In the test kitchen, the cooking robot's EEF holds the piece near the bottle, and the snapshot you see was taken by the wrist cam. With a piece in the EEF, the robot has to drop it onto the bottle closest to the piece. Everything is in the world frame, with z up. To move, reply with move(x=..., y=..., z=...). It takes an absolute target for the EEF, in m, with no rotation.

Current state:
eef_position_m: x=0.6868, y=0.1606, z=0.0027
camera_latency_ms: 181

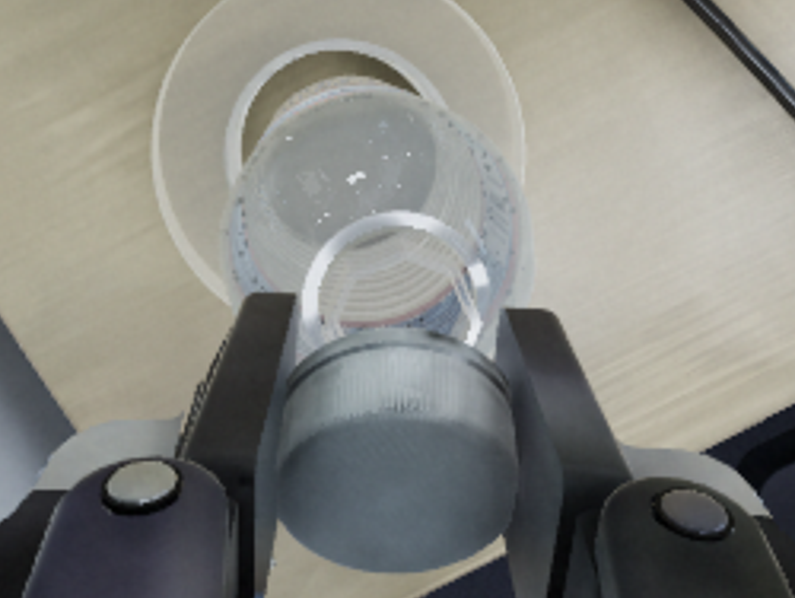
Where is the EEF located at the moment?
x=0.6868, y=0.1606, z=0.0027
